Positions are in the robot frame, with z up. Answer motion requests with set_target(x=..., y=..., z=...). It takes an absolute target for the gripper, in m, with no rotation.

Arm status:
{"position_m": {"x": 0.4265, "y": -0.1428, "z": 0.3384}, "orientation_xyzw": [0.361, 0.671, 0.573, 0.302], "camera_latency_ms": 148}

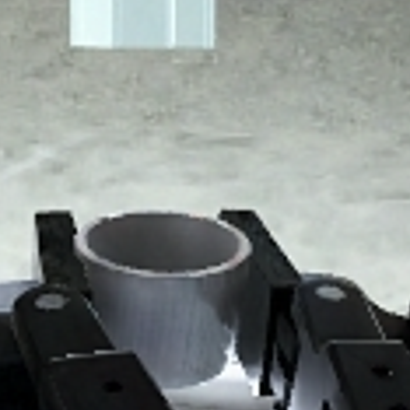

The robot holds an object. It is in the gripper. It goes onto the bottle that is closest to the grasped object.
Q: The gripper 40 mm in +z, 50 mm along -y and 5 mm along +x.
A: set_target(x=0.4315, y=-0.1928, z=0.3784)
